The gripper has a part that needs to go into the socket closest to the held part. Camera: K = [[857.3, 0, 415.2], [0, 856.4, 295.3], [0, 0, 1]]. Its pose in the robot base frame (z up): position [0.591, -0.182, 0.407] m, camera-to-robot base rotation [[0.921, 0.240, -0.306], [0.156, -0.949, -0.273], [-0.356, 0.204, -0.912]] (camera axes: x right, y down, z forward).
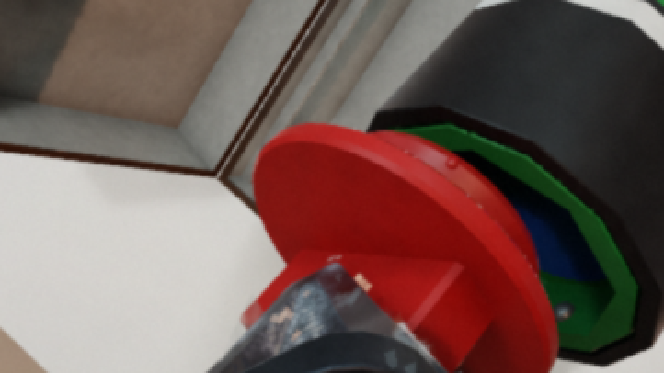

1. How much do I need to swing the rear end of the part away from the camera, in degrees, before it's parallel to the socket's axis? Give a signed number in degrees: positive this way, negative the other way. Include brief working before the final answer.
Leading end at (438, 225)
10 mm back along its center line: (404, 265)
If it were straight, that would be at (403, 266)
The difference has a component of 1.1 px toward the camera
At about 2.55 px/mm, that's 1.1 / 2.55 = 0.4 mm
Its rear end leans asin(0.4 / 10) = 2° that way, so its leading end points away from the camera
Answer: 2
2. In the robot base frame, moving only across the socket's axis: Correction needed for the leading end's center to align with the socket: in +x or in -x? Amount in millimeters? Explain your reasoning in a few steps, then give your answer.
Move right ≈ 10.0 mm, along [0.87, -0.48, -0.14]
Move away from the camera ≈ 2.4 mm, along [-0.44, -0.59, -0.68]
x: 10.0 × 0.87 + 2.4 × -0.44 = 7.6 mm
Answer: +x, 7.6 mm
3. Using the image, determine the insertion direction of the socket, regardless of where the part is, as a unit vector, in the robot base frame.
[0.24, 0.66, -0.71]
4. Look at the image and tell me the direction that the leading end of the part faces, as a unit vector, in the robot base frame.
[0.22, 0.63, -0.74]
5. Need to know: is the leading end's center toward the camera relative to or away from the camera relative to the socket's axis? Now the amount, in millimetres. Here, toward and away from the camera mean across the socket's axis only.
toward, 2.4 mm
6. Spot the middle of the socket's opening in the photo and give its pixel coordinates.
(495, 247)
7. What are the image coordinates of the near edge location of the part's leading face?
(480, 166)
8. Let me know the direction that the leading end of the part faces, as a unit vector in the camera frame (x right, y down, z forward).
[0.57, -0.70, 0.44]
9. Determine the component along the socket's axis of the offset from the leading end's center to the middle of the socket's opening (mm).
5.0 mm
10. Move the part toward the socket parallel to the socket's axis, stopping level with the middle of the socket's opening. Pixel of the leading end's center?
(454, 205)
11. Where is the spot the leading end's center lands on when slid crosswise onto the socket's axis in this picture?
(480, 267)
